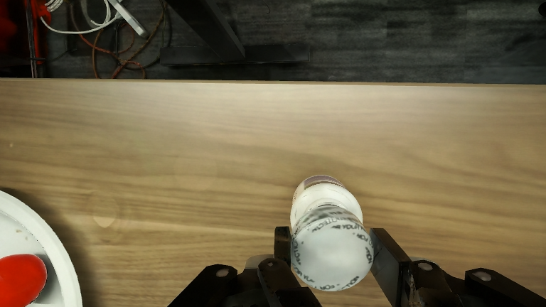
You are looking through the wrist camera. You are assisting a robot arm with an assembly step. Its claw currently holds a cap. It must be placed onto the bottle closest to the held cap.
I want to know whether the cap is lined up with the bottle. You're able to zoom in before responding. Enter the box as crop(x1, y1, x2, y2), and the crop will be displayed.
crop(270, 167, 410, 307)
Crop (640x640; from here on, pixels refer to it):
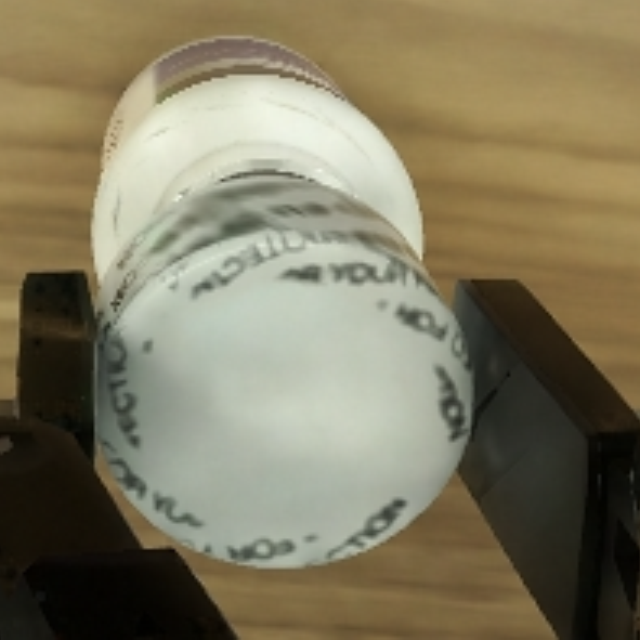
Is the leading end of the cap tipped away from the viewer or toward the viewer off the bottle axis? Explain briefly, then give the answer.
If it were straight, the cap would be seen about 17° from end-on
It's seen about 30° from end-on
Its rear end leans 30 - 17 = 13° away from the viewer, so its leading end points toward the viewer
So: Toward
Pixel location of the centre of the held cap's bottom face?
x=261, y=327
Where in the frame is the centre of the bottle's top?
x=268, y=280
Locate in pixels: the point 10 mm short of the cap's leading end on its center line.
x=276, y=374
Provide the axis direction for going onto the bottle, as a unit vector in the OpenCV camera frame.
[0.09, -0.03, 1.00]
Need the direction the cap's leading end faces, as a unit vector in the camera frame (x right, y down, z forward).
[0.01, -0.25, 0.97]
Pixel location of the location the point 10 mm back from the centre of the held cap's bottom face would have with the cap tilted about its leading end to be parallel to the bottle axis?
x=268, y=354
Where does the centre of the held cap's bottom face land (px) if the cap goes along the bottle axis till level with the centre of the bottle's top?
x=251, y=287
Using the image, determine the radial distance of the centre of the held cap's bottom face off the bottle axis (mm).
2.4
